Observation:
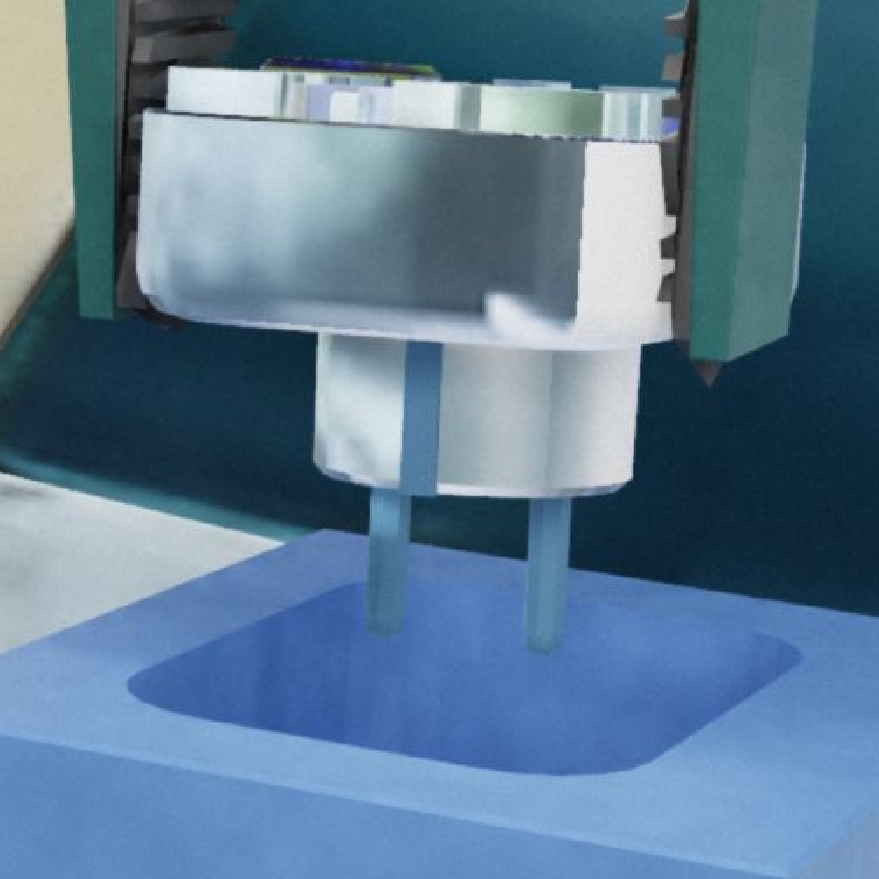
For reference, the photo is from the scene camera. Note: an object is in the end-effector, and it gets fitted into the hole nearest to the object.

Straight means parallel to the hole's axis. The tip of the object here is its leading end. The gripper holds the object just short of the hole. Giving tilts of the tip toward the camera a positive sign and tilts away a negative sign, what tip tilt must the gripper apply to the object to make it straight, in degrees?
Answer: -4°

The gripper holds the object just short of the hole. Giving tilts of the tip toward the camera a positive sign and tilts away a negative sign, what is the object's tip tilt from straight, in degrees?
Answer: +4°

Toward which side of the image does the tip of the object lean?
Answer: Right

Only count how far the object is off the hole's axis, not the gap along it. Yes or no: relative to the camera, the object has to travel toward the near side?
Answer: Yes

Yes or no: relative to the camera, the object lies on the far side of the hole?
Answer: Yes

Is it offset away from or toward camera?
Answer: Away

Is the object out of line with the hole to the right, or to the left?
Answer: left

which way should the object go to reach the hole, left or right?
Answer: right
